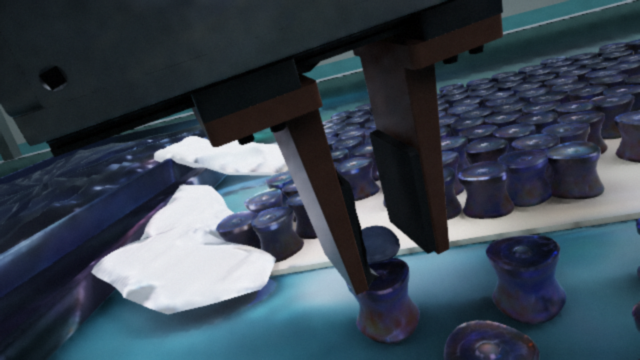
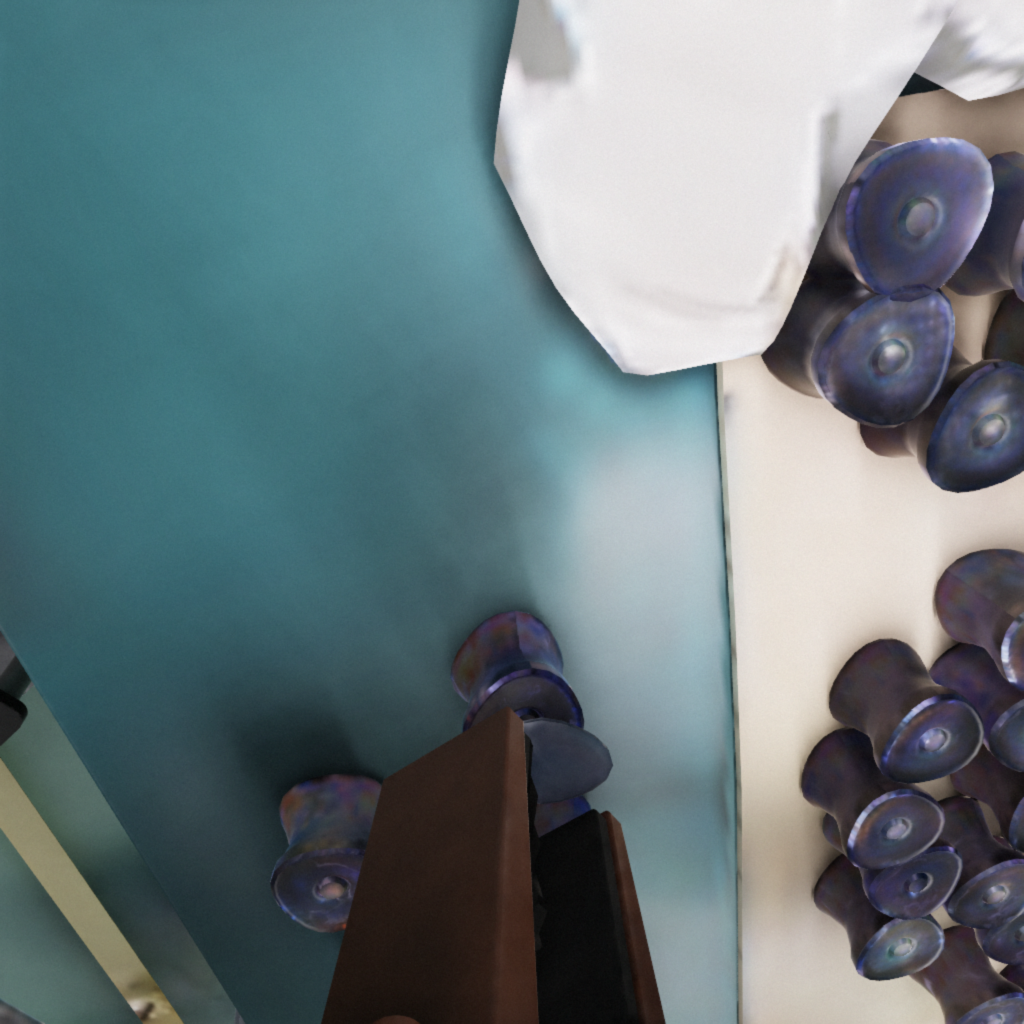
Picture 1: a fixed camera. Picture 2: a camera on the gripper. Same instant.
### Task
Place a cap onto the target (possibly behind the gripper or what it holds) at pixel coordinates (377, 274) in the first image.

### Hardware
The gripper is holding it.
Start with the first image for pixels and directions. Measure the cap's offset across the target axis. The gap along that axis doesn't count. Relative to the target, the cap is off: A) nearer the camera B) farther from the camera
B

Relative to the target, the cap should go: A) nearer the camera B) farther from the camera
A

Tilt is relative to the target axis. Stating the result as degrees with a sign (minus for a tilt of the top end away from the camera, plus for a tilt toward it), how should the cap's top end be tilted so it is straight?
-12°

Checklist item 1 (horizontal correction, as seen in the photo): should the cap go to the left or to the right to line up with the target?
Left

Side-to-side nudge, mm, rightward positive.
-1 mm
